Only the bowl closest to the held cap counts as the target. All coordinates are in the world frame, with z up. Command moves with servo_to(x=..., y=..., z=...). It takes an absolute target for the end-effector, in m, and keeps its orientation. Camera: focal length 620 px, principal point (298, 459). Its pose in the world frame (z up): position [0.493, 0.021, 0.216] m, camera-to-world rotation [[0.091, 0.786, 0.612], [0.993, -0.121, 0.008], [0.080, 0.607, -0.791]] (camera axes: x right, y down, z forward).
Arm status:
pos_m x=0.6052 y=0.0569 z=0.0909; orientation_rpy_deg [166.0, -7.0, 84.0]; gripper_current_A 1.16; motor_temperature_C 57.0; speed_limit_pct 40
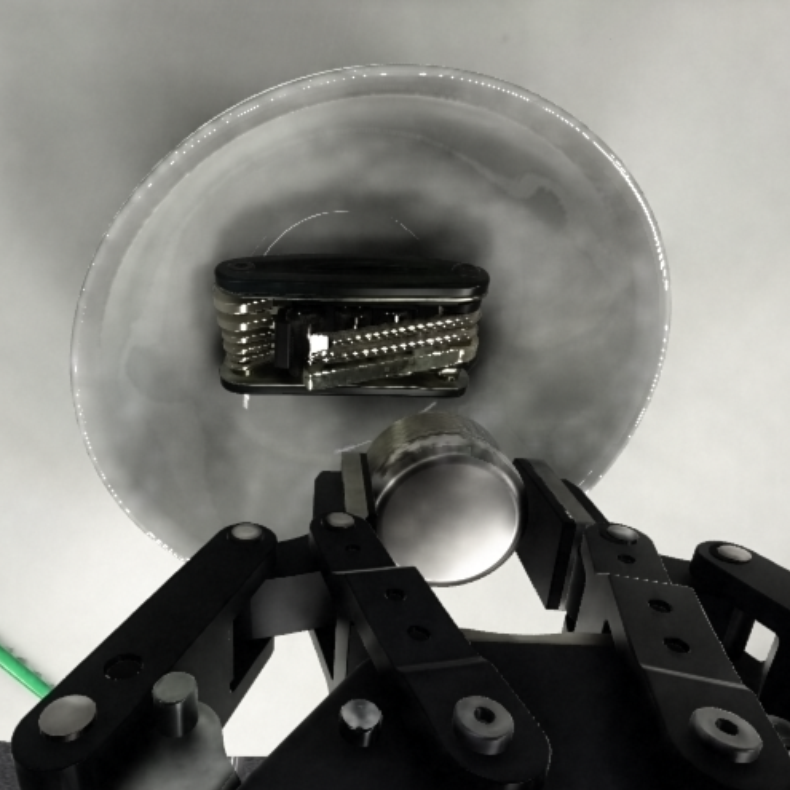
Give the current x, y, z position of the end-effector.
x=0.6052 y=0.0569 z=0.0909
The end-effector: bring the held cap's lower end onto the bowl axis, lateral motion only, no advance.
servo_to(x=0.5847, y=0.0428, z=0.0909)
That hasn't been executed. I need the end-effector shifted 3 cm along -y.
servo_to(x=0.6052, y=0.0269, z=0.0909)
